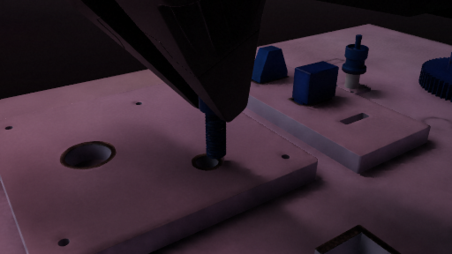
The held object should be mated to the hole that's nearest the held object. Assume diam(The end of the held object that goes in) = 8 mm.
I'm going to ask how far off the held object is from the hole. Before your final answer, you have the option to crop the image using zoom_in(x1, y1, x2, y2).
zoom_in(150, 90, 250, 190)
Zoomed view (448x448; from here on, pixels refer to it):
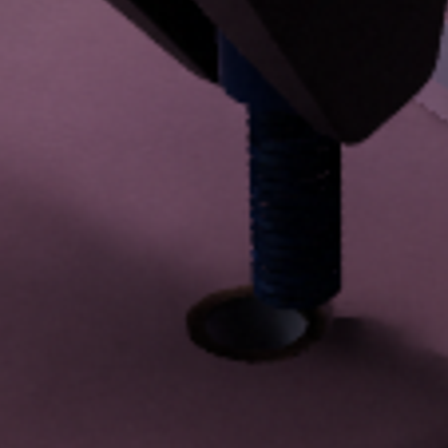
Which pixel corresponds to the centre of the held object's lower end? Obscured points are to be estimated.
(296, 286)
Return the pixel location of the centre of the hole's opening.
(255, 322)
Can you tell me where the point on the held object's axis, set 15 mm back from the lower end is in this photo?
(294, 135)
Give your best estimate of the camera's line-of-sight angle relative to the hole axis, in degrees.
58.0°
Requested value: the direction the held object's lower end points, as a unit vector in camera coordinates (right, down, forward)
[0.00, 0.88, 0.47]
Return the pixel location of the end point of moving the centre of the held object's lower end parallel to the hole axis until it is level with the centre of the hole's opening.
(297, 323)
